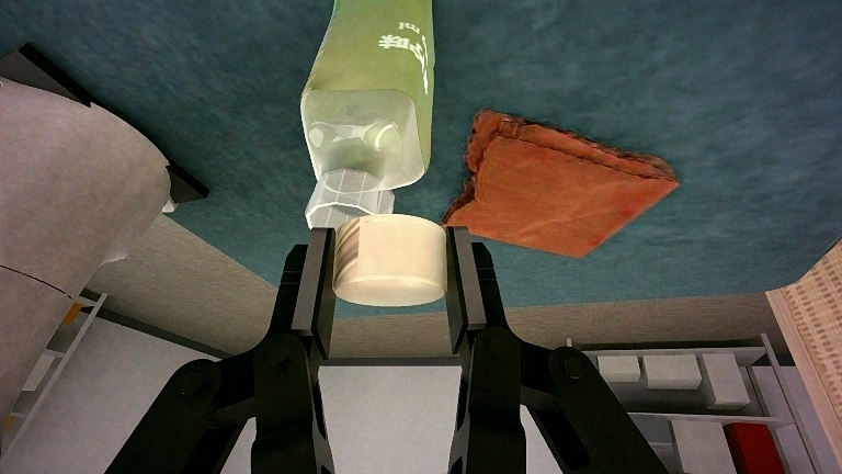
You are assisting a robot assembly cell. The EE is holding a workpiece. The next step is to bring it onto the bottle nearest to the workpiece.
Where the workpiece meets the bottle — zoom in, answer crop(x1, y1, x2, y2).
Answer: crop(250, 0, 620, 370)
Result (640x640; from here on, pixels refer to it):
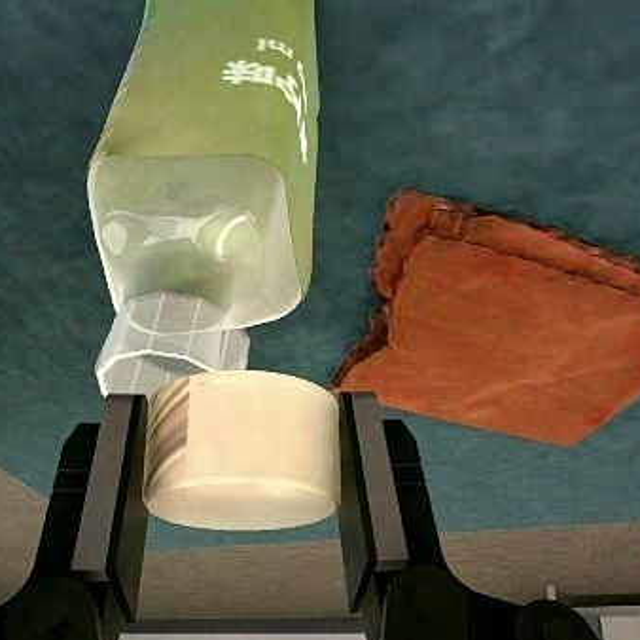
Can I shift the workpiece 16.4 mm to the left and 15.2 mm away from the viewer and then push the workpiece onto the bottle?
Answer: Not yet. Swing the workpiece's tail end 8° to the left and 8° toward the viewer, pivoting on its leading end. Then make that move, and push it straight on.
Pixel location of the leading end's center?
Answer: [244, 413]
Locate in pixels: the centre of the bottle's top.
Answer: [169, 394]
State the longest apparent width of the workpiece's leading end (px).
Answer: 192 px
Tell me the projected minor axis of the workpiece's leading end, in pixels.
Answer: 75 px
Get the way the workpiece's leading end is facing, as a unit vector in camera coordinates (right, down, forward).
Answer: [-0.01, -0.92, 0.40]
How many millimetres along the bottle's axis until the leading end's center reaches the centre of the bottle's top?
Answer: 10.1 mm
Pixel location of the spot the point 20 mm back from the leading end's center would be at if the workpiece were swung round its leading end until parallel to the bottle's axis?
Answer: [229, 503]
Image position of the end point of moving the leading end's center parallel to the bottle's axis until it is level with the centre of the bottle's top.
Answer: [251, 373]
